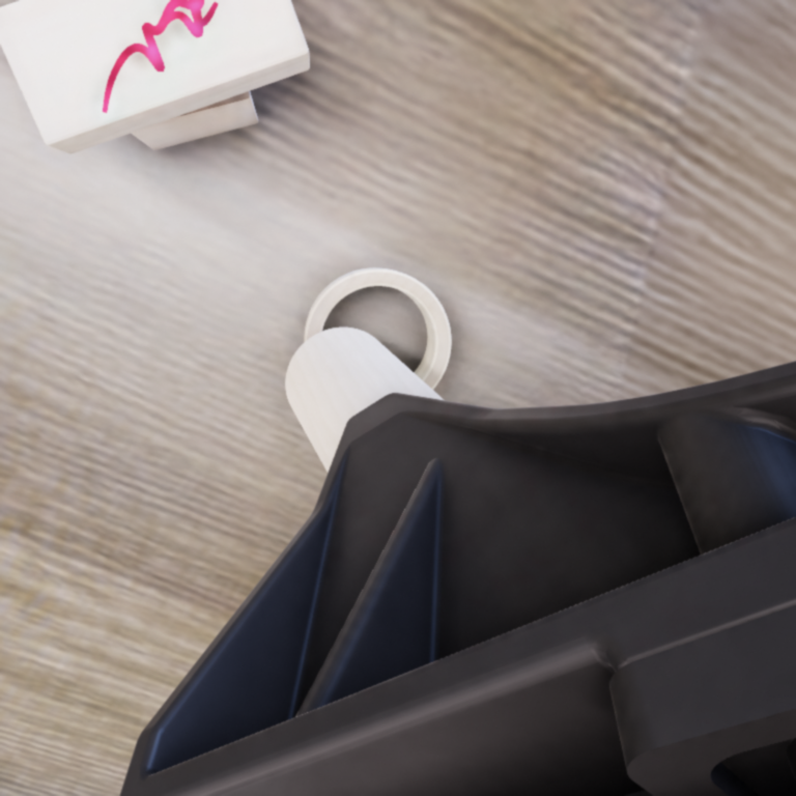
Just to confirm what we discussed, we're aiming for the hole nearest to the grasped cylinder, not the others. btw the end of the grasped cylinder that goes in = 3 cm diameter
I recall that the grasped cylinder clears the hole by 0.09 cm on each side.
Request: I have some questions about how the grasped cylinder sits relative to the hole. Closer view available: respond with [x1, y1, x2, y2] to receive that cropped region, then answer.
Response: [180, 150, 560, 530]
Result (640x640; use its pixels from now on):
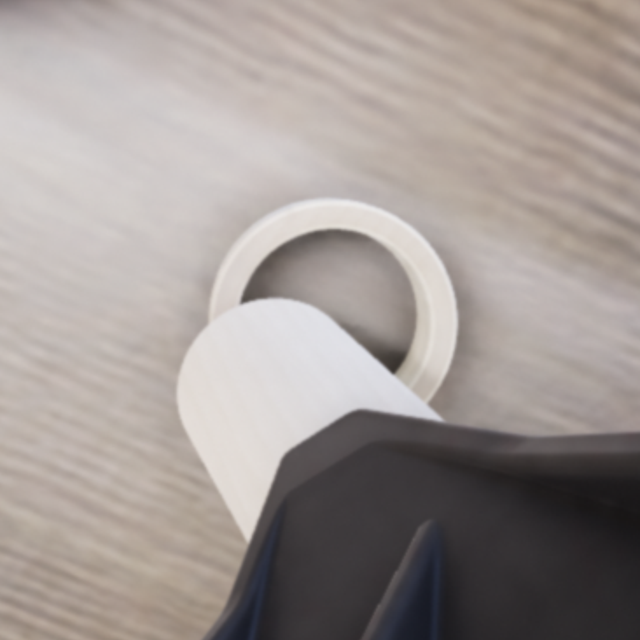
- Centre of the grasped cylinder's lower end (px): [269, 388]
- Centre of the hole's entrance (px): [335, 326]
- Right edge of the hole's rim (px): [433, 324]
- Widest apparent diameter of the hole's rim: 198 px
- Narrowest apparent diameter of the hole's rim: 195 px
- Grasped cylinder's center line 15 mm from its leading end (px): [294, 420]
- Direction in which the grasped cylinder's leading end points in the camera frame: [-0.33, -0.35, 0.88]
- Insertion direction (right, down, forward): [-0.12, -0.20, 0.97]
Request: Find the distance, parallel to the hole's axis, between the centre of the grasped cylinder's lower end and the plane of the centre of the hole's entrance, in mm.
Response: Unclear when looking along the axis: roughly 0 to 20 mm. A look from the side would settle it.
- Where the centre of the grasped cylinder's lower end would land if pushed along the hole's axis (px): [267, 378]
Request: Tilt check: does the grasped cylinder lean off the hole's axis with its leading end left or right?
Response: Left
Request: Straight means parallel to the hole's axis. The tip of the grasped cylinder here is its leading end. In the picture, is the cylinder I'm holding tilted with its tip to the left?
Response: Yes
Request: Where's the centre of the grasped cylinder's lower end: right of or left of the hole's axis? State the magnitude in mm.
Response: Left, 11.5 mm
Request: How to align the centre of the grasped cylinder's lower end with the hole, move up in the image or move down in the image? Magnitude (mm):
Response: Up, 8.8 mm
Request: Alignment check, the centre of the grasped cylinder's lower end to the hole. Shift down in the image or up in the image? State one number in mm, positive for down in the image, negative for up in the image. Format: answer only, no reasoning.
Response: -8.8
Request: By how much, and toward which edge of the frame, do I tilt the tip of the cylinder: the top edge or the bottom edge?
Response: 9° toward the bottom edge
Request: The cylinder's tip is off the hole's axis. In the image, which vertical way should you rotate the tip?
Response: Down
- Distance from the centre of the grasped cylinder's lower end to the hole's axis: 14.5 mm
